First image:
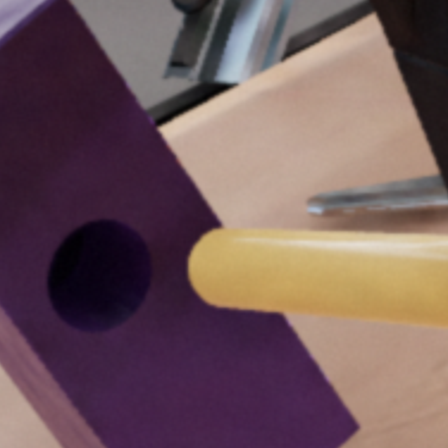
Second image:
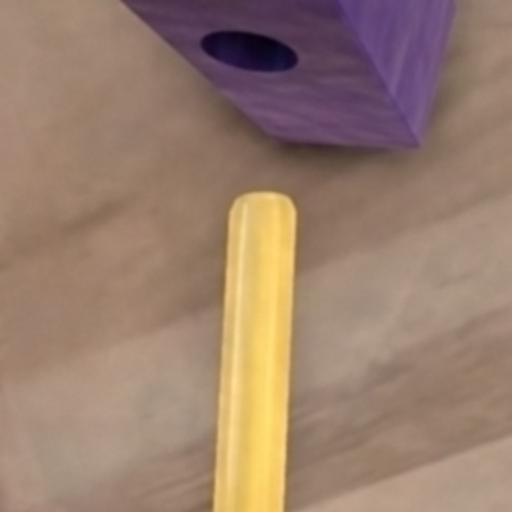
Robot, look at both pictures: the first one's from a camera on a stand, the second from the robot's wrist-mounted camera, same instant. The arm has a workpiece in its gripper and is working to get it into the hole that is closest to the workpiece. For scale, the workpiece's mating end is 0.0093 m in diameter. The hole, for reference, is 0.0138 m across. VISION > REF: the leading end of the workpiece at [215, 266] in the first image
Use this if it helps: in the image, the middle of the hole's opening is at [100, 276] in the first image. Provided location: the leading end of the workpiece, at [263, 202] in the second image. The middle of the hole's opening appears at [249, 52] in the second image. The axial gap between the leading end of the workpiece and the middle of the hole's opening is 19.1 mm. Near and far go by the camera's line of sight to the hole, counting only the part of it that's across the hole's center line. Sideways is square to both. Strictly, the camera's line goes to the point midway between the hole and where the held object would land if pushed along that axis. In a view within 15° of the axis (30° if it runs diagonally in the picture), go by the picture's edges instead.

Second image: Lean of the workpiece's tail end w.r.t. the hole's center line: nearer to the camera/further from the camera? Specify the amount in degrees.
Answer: 9.2° nearer

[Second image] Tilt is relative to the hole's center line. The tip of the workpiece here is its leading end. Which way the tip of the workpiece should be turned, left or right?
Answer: It should be turned to the right.

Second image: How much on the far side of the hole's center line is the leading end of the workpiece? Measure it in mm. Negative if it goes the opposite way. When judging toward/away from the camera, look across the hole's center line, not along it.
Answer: -4.2

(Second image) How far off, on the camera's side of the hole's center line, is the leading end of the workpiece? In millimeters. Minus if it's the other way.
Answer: 4.2
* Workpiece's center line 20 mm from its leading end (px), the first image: [320, 273]
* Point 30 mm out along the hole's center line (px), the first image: [221, 339]
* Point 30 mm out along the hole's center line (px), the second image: [206, 277]
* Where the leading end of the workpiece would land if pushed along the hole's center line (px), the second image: [294, 48]
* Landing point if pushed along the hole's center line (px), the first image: [138, 229]

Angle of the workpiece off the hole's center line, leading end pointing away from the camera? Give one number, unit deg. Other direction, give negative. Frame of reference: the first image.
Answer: -0.9

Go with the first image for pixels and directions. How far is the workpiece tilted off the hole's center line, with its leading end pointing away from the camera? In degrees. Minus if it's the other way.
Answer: -0.9
